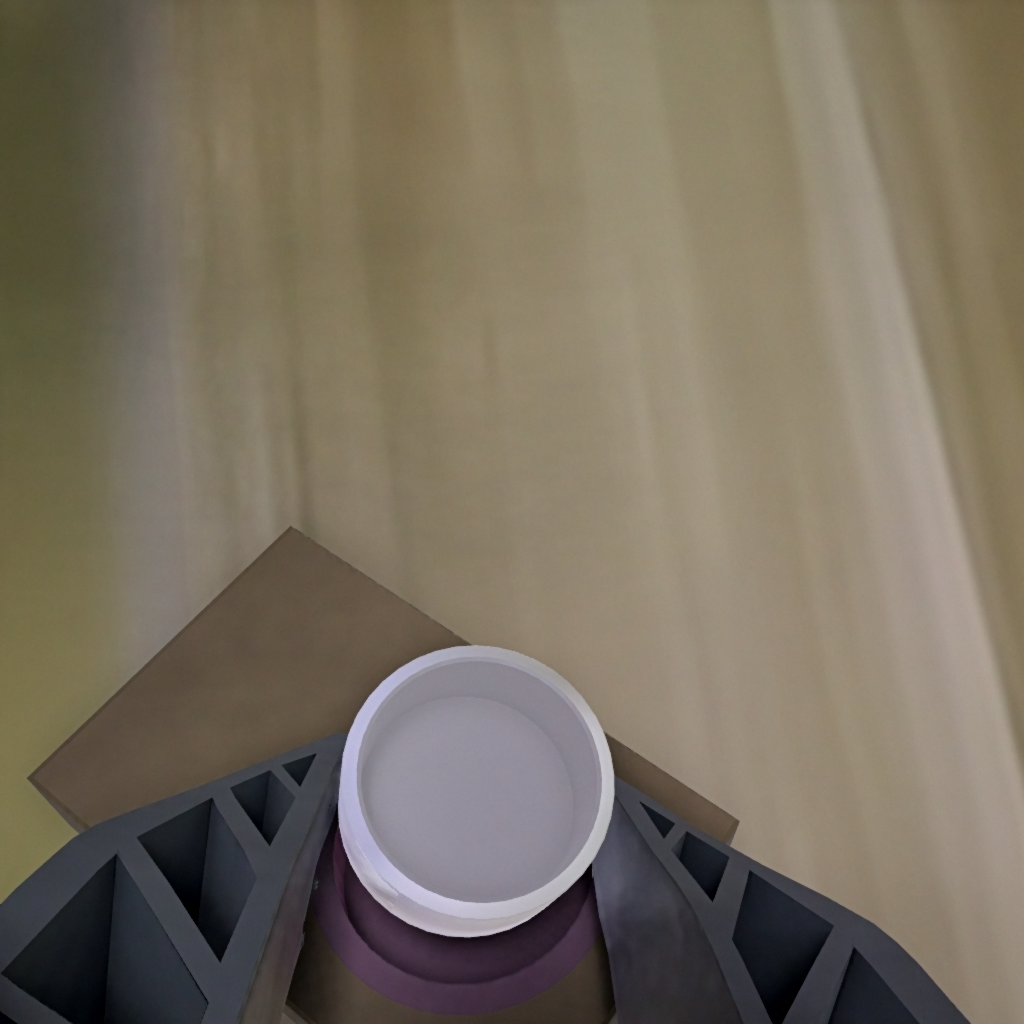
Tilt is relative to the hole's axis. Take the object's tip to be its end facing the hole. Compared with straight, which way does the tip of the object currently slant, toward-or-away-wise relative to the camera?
Away from the camera
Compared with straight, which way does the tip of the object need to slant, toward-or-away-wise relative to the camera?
Toward the camera
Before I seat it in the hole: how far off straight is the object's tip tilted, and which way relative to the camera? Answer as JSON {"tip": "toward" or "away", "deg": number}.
{"tip": "away", "deg": 10}
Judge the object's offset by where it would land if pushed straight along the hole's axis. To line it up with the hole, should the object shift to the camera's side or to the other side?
the camera's side
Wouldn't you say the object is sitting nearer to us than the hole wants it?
No
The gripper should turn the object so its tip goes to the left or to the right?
So the tip goes to the right.
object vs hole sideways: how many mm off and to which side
1 mm, right
